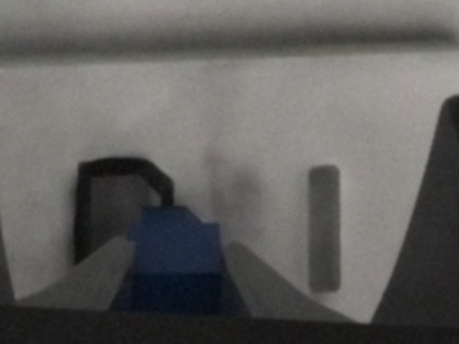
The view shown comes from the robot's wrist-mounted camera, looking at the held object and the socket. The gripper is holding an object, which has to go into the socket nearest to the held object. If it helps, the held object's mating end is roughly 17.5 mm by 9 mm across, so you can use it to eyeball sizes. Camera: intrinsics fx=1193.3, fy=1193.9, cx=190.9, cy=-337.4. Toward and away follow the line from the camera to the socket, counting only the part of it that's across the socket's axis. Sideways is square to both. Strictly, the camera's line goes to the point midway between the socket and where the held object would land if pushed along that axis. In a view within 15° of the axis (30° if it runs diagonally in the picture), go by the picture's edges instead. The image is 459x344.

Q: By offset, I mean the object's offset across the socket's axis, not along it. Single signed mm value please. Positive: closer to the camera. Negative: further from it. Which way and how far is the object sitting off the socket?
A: -5.9

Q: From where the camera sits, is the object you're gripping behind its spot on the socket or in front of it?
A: Behind

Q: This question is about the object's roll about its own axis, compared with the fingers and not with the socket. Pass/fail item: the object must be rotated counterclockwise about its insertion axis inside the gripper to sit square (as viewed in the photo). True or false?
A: False

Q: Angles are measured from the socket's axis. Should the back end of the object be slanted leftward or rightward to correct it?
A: It should be slanted rightward.

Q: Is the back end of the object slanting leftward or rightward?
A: It slants leftward.

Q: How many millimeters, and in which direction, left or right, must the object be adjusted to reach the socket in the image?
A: 4.1 mm, left

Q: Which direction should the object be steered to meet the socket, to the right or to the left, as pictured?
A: It should be steered to the left.
